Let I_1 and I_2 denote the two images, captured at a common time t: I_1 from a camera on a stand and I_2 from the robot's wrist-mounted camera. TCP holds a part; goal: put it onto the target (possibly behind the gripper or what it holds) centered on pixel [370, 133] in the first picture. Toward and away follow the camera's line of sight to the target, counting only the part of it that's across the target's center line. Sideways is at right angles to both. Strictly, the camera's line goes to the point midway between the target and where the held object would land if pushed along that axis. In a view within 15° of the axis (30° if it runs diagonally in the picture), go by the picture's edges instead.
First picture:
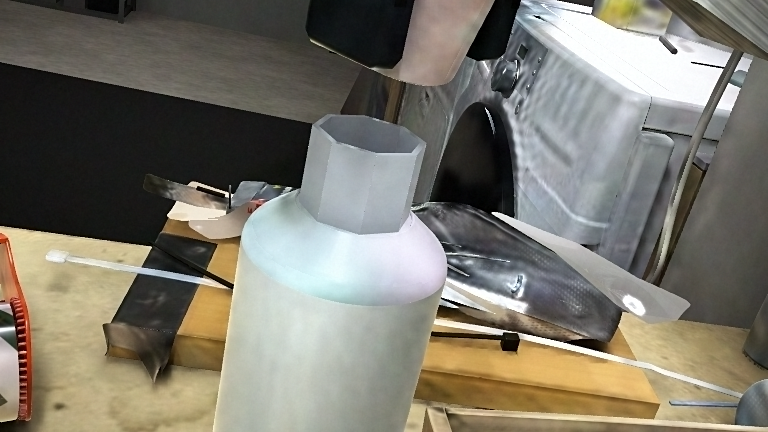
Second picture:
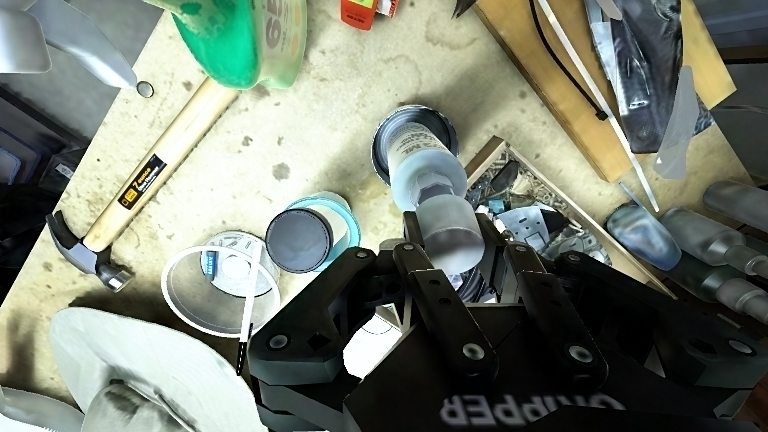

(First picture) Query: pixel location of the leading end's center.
(388, 43)
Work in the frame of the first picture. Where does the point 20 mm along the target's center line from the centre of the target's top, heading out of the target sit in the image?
(387, 49)
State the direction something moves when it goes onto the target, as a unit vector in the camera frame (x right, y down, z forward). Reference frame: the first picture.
[-0.20, 0.89, 0.41]
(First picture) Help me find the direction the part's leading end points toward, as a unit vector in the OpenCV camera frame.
[-0.39, 0.73, 0.56]
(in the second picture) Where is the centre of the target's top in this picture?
(437, 203)
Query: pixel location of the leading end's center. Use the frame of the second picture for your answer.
(442, 218)
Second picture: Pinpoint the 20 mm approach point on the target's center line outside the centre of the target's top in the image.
(443, 217)
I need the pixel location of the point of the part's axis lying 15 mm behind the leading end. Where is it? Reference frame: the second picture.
(447, 238)
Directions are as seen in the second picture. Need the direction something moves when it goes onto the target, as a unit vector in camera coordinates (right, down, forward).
[-0.02, -0.40, 0.92]
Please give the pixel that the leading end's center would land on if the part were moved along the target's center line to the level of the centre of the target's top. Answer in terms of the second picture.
(436, 203)
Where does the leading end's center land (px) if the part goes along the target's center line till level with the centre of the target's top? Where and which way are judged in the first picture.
(369, 134)
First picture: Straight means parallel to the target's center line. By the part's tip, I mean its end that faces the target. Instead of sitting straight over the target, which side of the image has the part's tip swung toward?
Left
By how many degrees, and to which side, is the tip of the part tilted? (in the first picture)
12° to the left
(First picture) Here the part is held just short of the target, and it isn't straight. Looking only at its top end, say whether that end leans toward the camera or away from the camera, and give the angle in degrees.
Toward the camera, 11°
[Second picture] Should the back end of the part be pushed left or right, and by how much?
Right, 8°
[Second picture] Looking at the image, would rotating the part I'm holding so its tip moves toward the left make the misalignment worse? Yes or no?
No
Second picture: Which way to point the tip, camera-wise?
Away from the camera.
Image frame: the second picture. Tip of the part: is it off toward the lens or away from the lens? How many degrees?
Toward the lens, 15°
